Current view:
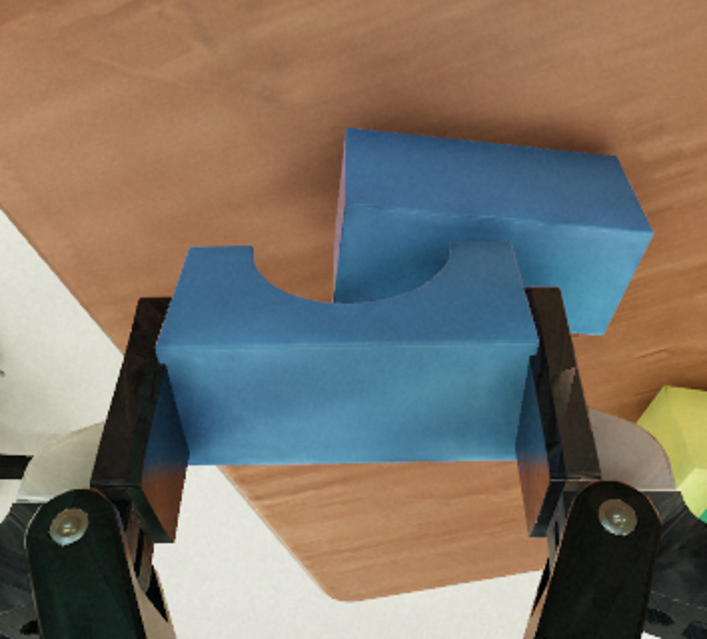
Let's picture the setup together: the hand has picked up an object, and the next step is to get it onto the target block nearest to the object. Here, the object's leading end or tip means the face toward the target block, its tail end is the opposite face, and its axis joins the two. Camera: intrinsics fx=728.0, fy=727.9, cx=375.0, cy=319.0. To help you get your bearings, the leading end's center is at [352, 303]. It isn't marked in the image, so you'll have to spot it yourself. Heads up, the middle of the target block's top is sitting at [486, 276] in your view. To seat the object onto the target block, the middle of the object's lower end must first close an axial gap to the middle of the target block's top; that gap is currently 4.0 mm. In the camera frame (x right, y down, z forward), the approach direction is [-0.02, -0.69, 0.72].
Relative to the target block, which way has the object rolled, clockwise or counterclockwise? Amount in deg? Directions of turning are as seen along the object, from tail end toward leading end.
8° counterclockwise

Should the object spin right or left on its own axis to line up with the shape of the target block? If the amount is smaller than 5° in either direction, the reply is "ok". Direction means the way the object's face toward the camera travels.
Right

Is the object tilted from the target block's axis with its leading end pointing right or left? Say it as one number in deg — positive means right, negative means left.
0

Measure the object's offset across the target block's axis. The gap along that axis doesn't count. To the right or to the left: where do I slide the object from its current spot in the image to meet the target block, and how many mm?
To the right, 27 mm

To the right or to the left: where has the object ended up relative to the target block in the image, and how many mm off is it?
To the left, 27 mm

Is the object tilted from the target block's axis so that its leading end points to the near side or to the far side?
Far side

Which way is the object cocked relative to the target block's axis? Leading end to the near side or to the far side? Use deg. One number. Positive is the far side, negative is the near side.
+5

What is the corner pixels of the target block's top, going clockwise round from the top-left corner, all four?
[343, 201], [657, 231], [605, 337], [329, 316]

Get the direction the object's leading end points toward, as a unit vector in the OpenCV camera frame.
[-0.01, -0.63, 0.78]

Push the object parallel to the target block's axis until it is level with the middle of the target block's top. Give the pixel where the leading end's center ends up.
[352, 290]

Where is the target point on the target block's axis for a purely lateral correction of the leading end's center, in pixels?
[488, 289]
